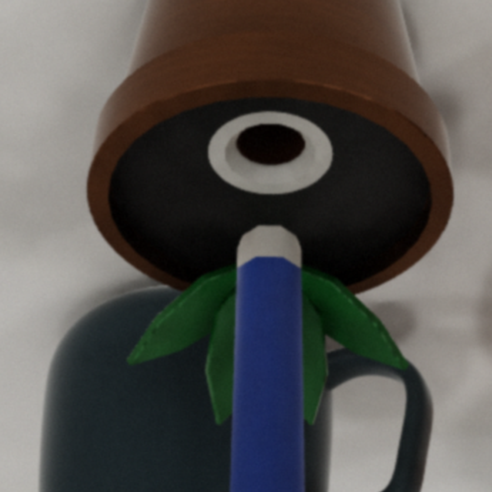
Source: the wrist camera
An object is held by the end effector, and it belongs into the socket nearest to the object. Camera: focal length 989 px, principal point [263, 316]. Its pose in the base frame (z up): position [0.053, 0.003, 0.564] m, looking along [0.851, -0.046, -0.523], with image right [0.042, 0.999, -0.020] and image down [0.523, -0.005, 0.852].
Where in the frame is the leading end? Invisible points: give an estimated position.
[269, 241]
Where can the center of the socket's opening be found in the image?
[270, 155]
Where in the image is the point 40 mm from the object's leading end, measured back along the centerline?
[267, 467]
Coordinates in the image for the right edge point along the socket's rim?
[313, 156]
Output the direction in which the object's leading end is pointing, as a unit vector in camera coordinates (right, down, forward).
[0.01, -0.82, 0.57]
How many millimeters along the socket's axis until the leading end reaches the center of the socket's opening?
22.4 mm
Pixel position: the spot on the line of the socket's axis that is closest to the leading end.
[268, 259]
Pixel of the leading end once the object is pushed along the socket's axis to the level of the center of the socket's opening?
[271, 136]
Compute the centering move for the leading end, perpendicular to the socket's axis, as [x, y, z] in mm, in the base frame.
[4.9, -0.4, 0.0]
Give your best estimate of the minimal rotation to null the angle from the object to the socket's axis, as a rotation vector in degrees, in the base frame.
[1, 3, 0]
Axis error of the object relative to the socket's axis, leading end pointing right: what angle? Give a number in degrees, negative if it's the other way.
-1
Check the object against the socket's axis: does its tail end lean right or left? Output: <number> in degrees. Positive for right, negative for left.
+1
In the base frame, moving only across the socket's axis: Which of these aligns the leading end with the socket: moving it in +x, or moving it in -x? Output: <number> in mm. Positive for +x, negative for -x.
+4.9
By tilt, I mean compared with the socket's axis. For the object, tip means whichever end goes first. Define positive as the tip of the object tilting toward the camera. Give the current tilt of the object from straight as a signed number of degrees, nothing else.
-3
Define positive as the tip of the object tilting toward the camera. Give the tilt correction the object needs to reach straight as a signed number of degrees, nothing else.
3
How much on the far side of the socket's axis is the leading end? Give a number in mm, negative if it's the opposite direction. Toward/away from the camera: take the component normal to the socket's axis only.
-5.0
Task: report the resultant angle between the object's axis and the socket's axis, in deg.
3°
